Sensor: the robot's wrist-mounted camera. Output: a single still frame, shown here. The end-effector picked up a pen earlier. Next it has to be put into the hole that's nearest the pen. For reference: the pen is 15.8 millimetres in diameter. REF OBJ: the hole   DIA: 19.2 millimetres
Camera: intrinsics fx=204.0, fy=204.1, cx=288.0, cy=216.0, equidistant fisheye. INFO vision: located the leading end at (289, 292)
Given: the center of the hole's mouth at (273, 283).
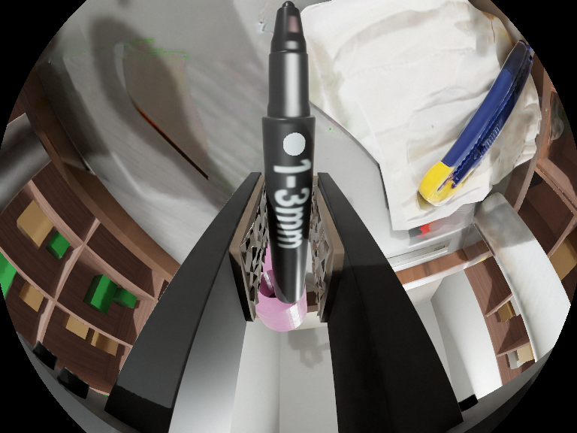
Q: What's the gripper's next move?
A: Swing the pen's rear end 7° to the left and 5° nearer to the camera, pivoting on its leading end. Shift the pen 6.7 mm to the left and 9.9 mm further from the camera. Then slide it straight in.
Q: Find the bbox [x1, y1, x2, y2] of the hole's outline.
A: [257, 269, 290, 297]
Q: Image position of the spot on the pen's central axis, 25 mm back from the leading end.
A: (289, 263)
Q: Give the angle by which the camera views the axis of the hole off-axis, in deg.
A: 30
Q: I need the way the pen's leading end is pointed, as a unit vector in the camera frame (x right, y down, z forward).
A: [0.00, 0.80, 0.59]
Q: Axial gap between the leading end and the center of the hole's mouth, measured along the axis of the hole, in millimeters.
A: 2.0 mm
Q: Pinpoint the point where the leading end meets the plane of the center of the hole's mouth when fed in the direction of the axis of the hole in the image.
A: (289, 294)
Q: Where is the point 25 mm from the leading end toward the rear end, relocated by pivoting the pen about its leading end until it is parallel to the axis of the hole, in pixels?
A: (283, 268)
